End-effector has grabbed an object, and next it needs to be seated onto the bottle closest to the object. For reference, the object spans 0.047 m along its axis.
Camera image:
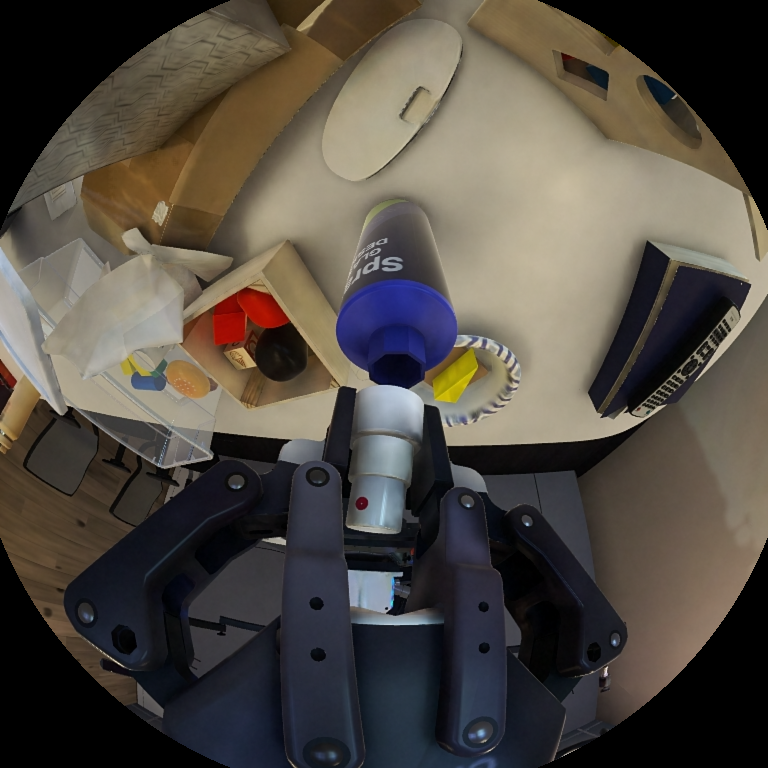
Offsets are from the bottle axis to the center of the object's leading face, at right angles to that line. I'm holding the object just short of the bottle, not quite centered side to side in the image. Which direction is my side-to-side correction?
Rightward.
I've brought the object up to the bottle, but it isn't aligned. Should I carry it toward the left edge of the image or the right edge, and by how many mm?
The right edge, 3.0 mm
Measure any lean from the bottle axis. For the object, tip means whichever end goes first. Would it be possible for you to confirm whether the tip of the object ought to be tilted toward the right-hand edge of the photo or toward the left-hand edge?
It ought to be tilted toward the left-hand edge.
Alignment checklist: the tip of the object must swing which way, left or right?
left
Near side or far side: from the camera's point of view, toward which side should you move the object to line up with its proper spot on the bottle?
Near side
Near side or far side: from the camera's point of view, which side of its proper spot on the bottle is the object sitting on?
Far side
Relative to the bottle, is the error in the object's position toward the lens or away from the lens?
Away from the lens
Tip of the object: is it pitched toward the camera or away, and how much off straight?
Toward, 5°
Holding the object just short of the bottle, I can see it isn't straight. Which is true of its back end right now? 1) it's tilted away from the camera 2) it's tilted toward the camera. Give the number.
1
